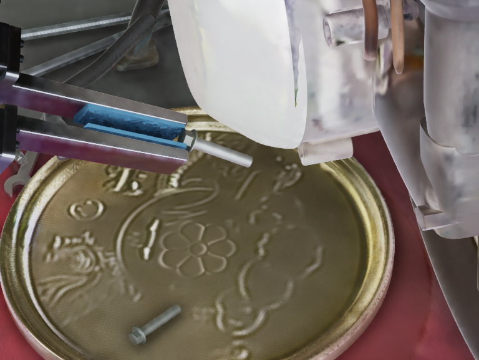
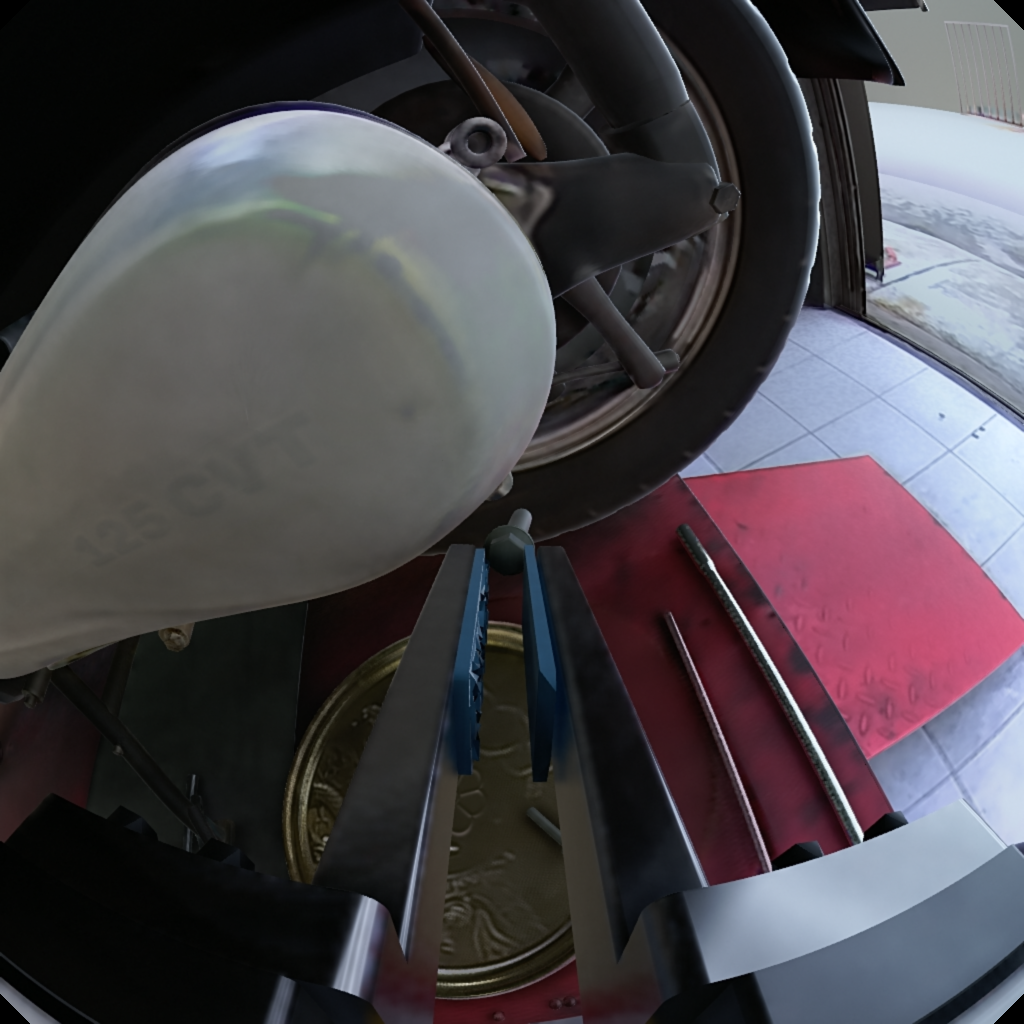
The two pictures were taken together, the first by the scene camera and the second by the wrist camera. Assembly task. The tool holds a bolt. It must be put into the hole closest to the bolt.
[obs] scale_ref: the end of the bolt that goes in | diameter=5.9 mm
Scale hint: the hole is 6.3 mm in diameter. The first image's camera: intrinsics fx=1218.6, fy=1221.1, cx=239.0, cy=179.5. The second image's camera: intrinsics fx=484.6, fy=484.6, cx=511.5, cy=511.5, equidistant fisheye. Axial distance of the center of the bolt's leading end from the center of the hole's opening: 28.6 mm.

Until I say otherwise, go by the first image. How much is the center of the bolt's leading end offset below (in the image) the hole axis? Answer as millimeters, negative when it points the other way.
0.5
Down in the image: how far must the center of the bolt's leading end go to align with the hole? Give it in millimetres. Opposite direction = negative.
-0.5
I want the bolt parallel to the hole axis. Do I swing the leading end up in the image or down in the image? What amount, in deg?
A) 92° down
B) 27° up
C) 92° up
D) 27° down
B
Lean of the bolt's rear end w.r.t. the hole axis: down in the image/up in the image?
Up
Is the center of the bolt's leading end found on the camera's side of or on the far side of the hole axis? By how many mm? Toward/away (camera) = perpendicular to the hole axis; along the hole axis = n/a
8.9 mm to the camera's side
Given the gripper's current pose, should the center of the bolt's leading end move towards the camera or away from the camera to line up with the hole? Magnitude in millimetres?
8.9 mm away
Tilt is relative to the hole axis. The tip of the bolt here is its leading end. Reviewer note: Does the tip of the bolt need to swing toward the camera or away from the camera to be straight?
The tip needs to swing 20° toward the camera.
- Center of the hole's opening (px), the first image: (300, 151)
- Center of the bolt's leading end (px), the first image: (250, 162)
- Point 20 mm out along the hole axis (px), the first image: (263, 158)
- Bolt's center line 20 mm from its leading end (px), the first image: (216, 150)
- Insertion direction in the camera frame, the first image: [0.97, -0.19, 0.15]
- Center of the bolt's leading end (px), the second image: (522, 517)
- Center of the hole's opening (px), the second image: (492, 484)
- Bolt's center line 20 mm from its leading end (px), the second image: (515, 534)
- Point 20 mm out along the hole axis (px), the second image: (503, 520)
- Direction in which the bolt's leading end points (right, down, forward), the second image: [0.11, -0.21, 0.97]
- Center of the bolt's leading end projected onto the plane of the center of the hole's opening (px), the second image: (503, 465)
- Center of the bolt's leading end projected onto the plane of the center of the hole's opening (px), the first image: (304, 151)
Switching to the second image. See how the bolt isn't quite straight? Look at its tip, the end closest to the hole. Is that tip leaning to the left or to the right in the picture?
Right
